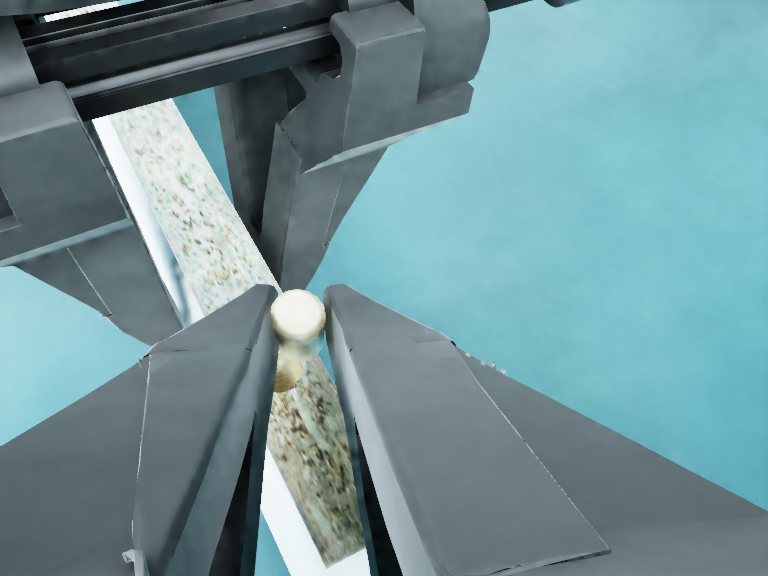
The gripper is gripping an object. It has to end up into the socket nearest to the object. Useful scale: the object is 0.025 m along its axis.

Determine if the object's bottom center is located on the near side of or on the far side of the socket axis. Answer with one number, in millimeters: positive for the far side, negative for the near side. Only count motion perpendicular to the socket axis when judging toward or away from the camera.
0.5
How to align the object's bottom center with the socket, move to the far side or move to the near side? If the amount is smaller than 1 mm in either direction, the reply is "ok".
ok
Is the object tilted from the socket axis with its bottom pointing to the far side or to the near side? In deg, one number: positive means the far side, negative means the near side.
24.0
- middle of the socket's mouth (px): (280, 372)
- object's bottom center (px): (299, 341)
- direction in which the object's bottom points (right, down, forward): [-0.10, 0.24, 0.97]
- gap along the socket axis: 8.7 mm
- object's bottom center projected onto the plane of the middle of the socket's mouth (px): (300, 368)
